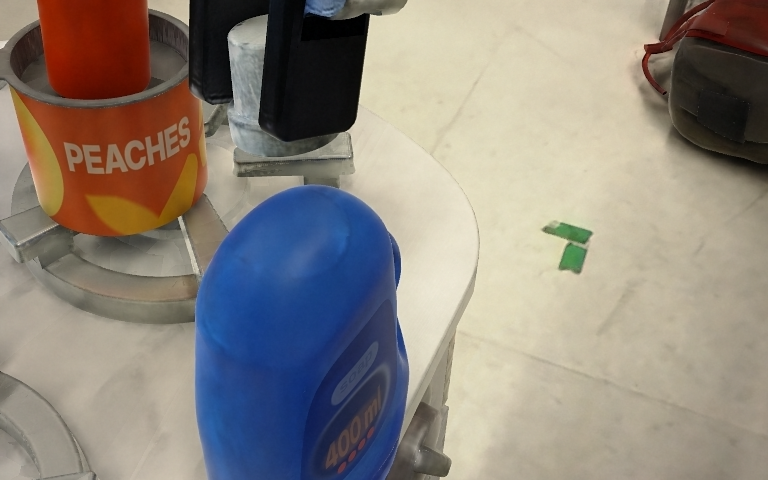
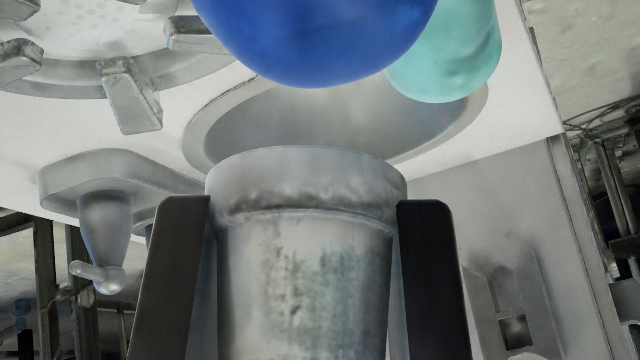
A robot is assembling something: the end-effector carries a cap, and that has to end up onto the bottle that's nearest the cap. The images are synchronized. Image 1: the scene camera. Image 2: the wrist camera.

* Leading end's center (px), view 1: (287, 130)
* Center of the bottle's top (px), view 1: (302, 209)
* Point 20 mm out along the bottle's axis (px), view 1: (298, 144)
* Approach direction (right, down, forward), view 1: [-0.02, 0.70, 0.71]
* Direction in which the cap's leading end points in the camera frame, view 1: [0.08, 0.82, 0.57]
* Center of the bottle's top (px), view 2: (335, 60)
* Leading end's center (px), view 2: (306, 185)
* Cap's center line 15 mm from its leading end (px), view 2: (303, 301)
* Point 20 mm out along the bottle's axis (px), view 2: (363, 194)
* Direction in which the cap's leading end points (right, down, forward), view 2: [0.02, -0.93, 0.38]
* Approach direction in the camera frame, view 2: [-0.18, -0.93, 0.33]
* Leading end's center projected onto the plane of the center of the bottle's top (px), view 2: (283, 59)
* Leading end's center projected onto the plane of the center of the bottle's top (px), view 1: (291, 189)
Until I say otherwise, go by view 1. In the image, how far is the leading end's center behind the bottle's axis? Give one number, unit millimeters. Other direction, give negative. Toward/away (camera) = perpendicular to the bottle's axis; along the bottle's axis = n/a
+7
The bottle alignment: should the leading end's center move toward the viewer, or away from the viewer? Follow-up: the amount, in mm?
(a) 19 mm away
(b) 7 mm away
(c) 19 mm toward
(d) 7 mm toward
d
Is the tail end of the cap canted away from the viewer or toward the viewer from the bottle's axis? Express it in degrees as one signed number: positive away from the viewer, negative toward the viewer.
+11
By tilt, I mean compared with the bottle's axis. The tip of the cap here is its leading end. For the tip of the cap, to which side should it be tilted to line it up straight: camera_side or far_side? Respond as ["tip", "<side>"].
["tip", "far_side"]
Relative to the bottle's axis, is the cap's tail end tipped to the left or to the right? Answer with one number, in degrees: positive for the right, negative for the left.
-4
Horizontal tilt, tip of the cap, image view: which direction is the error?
Right
